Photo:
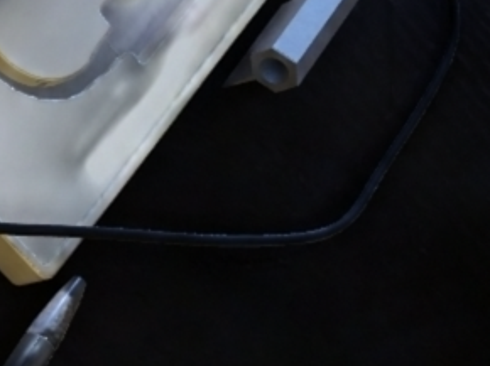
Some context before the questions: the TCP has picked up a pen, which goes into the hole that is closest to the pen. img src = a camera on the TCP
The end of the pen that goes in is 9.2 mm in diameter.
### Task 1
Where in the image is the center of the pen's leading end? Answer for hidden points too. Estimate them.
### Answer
[79, 281]
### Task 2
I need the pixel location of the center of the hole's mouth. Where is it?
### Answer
[273, 70]
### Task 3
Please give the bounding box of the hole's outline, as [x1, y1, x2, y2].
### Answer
[258, 57, 289, 83]
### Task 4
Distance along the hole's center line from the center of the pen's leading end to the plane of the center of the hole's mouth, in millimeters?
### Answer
95.4 mm
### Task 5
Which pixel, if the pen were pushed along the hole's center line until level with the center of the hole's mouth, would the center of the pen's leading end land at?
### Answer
[247, 54]
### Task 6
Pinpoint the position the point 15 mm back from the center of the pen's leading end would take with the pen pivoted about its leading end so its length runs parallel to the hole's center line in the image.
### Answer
[49, 322]
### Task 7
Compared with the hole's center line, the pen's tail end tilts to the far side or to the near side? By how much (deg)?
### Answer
2 deg to the near side
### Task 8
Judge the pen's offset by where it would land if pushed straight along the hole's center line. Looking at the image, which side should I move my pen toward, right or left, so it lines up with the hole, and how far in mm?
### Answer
Right, 9.4 mm
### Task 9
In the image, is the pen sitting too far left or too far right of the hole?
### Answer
Left
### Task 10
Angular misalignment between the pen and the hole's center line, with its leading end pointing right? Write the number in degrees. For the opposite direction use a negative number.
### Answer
-3
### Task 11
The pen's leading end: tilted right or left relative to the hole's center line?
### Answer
Left
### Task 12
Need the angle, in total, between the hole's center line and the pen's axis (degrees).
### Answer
4
